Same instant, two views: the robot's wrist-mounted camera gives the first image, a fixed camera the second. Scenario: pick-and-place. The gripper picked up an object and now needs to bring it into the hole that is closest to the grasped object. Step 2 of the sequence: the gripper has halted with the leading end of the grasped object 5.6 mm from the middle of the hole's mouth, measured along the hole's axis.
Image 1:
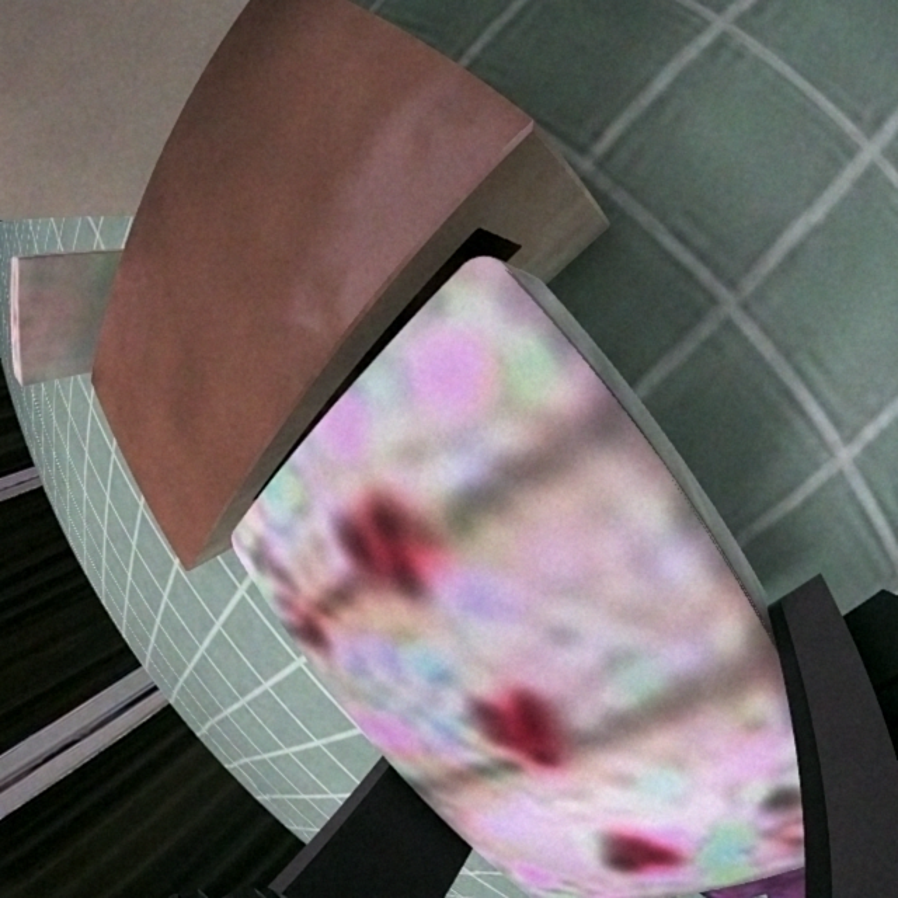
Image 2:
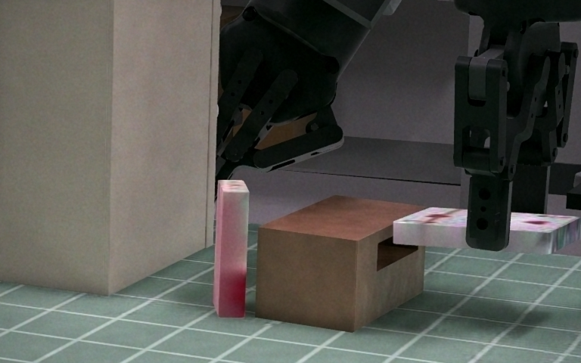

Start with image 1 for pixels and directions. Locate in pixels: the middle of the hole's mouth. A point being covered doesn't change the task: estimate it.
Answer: (364, 387)
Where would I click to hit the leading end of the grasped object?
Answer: (341, 423)
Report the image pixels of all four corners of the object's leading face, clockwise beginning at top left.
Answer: (472, 243), (518, 265), (281, 515), (227, 537)
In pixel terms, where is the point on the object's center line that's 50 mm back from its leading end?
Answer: (569, 733)
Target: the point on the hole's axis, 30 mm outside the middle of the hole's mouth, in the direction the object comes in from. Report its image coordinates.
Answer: (484, 544)
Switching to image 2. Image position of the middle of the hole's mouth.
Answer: (398, 246)
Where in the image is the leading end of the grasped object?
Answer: (410, 224)
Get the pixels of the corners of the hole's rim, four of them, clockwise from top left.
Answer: (377, 243), (419, 222), (418, 250), (376, 271)
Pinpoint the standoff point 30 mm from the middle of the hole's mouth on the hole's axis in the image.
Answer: (449, 253)
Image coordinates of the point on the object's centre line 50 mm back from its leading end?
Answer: (496, 230)
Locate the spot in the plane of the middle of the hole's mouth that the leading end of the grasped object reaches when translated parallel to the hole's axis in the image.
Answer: (401, 223)
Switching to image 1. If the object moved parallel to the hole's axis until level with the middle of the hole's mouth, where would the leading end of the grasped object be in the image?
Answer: (317, 389)
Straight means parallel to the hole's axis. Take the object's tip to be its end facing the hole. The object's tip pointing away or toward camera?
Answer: away
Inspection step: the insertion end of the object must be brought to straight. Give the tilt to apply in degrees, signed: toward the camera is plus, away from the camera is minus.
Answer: 3°
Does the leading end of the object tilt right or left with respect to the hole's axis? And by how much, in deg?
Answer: right, 2°
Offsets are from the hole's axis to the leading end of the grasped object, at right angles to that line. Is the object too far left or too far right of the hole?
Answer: left
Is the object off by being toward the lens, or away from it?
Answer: Toward the lens, 11.6 mm.
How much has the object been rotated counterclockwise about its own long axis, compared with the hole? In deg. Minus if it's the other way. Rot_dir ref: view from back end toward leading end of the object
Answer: -2
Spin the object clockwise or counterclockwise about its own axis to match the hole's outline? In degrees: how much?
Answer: counterclockwise, 2°
